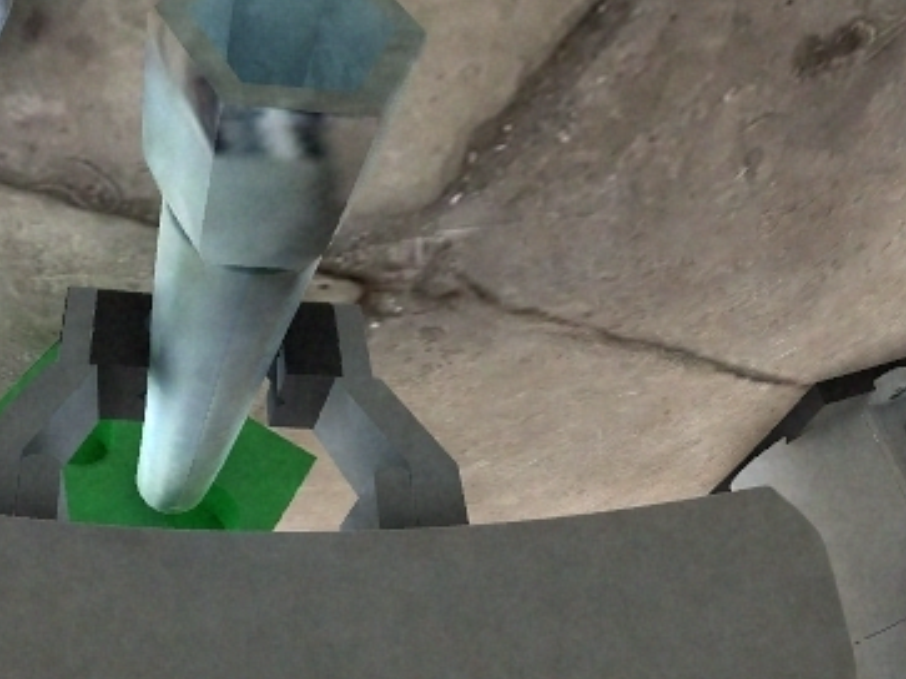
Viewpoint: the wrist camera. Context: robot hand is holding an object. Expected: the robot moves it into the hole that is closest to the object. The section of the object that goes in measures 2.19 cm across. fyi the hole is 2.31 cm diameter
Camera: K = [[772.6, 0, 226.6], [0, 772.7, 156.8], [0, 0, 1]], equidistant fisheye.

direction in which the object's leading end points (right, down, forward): [-0.12, 0.59, 0.80]
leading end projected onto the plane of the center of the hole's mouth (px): (169, 487)
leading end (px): (172, 479)

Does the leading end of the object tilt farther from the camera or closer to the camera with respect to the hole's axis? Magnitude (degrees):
farther, 11.3°

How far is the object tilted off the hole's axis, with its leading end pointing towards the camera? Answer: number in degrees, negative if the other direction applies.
-11.3

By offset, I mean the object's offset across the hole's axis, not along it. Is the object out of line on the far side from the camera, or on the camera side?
On the far side from the camera, 5 mm.

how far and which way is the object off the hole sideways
13 mm left
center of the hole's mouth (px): (202, 514)
